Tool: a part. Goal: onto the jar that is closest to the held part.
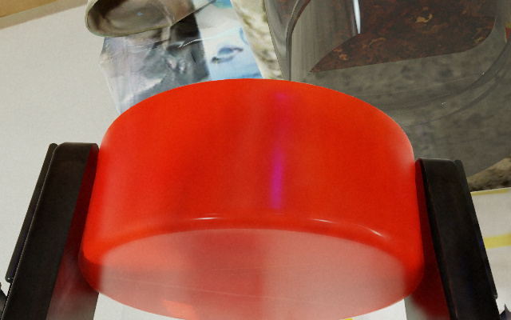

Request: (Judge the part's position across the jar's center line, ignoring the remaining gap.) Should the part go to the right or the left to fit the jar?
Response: It should go to the right.

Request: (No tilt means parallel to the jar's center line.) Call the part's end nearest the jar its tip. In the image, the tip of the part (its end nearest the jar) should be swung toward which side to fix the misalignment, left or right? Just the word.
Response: left

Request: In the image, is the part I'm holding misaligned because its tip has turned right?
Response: Yes

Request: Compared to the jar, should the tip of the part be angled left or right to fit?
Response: Left.

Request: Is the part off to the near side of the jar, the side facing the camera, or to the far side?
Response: near

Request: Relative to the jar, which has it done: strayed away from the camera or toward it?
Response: toward

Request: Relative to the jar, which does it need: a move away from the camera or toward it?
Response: away

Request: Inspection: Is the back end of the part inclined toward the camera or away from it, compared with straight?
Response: The back end is inclined 9° away from the camera.

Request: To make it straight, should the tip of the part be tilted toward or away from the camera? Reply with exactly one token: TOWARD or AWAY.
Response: AWAY
